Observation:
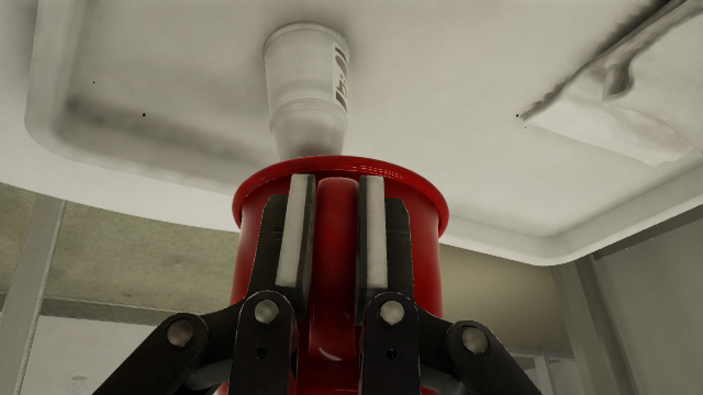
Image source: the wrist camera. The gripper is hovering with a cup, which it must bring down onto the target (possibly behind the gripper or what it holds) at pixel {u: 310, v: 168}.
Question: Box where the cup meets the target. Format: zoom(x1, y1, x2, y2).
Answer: zoom(190, 35, 550, 395)
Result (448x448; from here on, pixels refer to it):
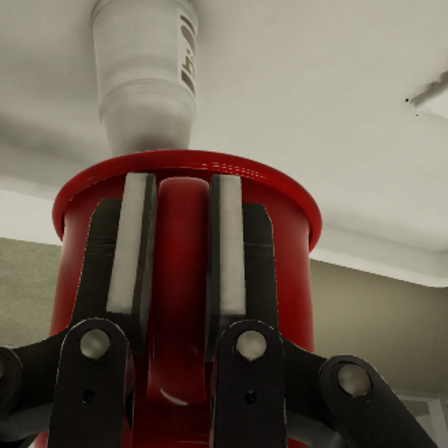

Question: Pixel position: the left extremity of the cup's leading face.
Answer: [56, 217]

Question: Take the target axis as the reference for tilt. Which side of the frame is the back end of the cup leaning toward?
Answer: Left

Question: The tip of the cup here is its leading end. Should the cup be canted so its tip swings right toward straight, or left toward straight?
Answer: Left

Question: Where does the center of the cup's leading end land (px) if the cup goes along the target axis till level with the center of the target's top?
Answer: [183, 164]

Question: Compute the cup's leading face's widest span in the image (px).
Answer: 265 px

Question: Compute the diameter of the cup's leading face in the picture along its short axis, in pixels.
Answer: 130 px

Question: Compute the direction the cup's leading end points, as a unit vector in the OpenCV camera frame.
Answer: [0.03, -0.86, 0.52]

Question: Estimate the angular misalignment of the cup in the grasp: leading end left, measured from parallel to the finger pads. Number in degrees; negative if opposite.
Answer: 0

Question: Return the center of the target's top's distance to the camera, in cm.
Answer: 23.0 cm

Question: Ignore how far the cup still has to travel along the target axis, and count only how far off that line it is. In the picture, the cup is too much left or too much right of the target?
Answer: Too much right

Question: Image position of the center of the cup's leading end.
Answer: [187, 222]

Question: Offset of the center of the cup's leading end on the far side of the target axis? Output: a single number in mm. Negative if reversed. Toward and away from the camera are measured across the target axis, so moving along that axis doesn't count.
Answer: -0.3

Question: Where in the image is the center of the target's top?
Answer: [150, 166]

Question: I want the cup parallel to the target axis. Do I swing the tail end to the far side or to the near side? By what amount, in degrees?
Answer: far side, 1°

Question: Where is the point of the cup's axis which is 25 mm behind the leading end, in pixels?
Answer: [184, 288]

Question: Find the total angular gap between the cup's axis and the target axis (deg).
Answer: 5°
